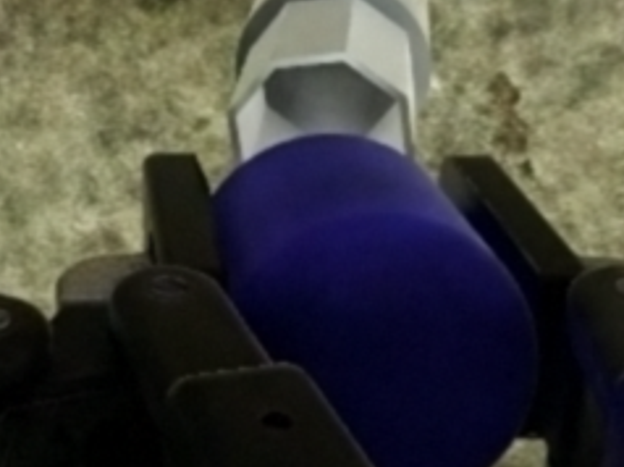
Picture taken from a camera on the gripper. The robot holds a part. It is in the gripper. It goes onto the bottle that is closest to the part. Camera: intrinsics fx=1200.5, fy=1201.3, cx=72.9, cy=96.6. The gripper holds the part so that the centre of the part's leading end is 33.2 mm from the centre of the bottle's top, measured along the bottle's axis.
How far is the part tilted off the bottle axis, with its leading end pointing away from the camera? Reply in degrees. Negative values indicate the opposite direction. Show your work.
Leading end at [324, 262]
30 mm back along its center line: [376, 366]
If it were straight, that would be at [309, 389]
The difference has a component of 28.9 px nearer to the camera
At about 7.63 px/mm, that's 28.9 / 7.63 = 3.8 mm
Its tail end leans asin(3.8 / 30) = 7° that way, so its leading end points further from the camera
Answer: 7

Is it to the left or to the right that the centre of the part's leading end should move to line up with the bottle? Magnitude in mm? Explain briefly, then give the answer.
Leading end at [324, 262], bottle at [319, 139]
Gap along the axis ≈ 33.2 mm
Pushed straight on, it lands at [335, 163]
Its miss has a component of 18.9 px to the right
Scale that way ≈ 6.41 px/mm
Offset = 18.9 / 6.41 = 2.9 mm
Answer: 2.9 mm left

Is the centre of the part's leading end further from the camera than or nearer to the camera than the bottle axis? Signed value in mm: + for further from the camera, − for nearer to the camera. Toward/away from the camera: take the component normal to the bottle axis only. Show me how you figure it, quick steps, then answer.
Leading end at [324, 262], bottle at [319, 139]
Gap along the axis ≈ 33.2 mm
Pushed straight on, it lands at [335, 163]
Its miss has a component of 21.0 px further from the camera
Scale that way ≈ 5.76 px/mm
Offset = 21.0 / 5.76 = 3.6 mm
Answer: 3.6

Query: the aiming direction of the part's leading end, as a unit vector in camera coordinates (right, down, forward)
[0.01, -0.25, 0.97]

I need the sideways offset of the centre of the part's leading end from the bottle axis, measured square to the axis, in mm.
4.7
